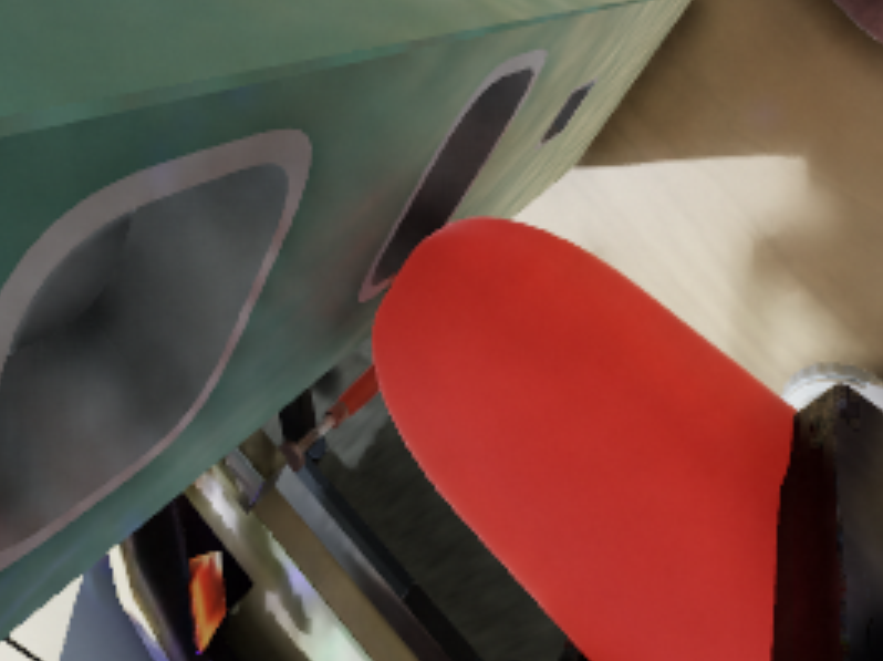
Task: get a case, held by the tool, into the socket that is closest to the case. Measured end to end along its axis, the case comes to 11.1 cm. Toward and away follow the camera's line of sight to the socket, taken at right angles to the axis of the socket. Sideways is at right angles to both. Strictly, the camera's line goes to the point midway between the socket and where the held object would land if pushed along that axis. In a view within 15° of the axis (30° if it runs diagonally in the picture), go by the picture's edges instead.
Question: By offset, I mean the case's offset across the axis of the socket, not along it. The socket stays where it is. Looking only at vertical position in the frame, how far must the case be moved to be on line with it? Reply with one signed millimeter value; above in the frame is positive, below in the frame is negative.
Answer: +13.3 mm
